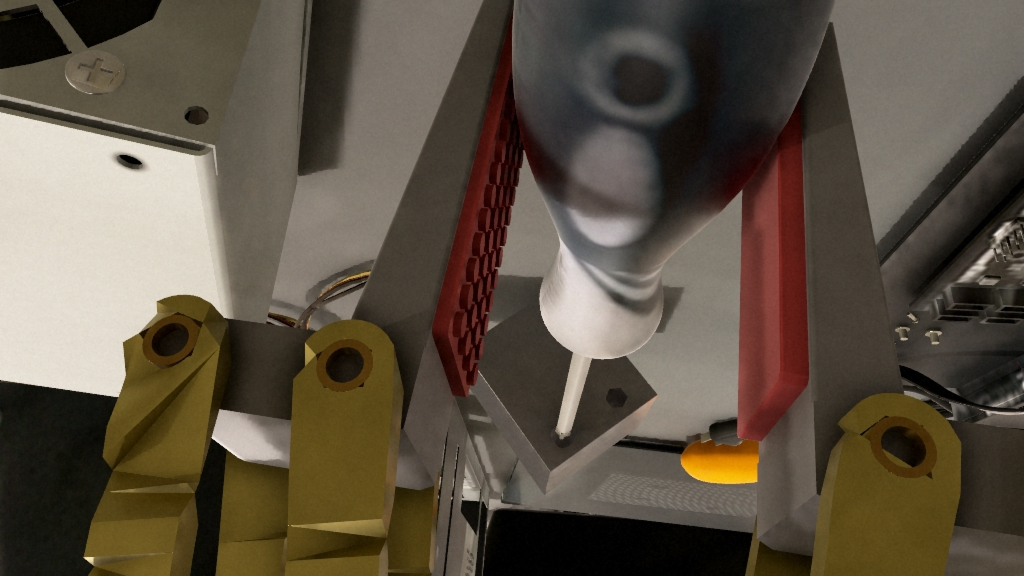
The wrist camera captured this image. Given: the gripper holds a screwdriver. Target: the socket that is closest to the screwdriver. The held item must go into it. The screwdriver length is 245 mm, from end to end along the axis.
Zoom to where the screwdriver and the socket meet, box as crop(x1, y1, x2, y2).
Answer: crop(520, 380, 620, 480)
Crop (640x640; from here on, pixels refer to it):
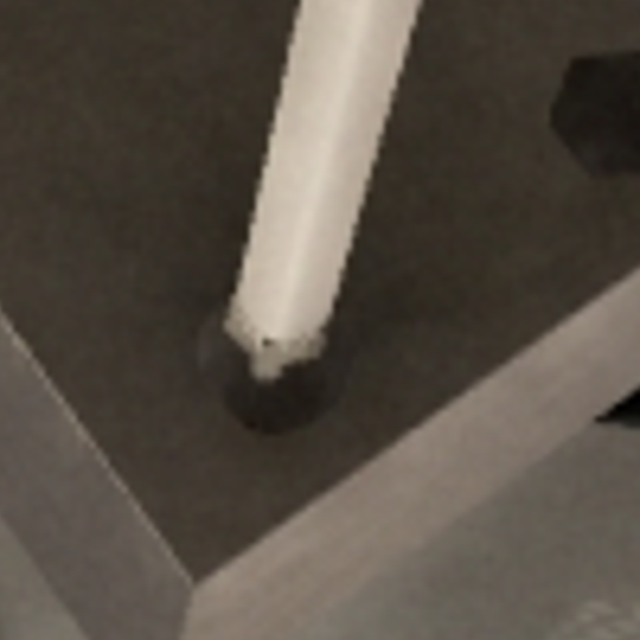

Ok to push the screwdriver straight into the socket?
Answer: Yes. It's lined up and straight, so slide it straight in.
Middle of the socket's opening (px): (276, 355)
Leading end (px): (269, 353)
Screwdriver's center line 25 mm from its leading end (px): (295, 242)

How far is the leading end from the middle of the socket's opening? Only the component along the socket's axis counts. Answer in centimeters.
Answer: Unclear from nearly end-on: probably 0.00 to 2.20 cm. A side view would settle it.
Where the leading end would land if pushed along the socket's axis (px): (268, 356)
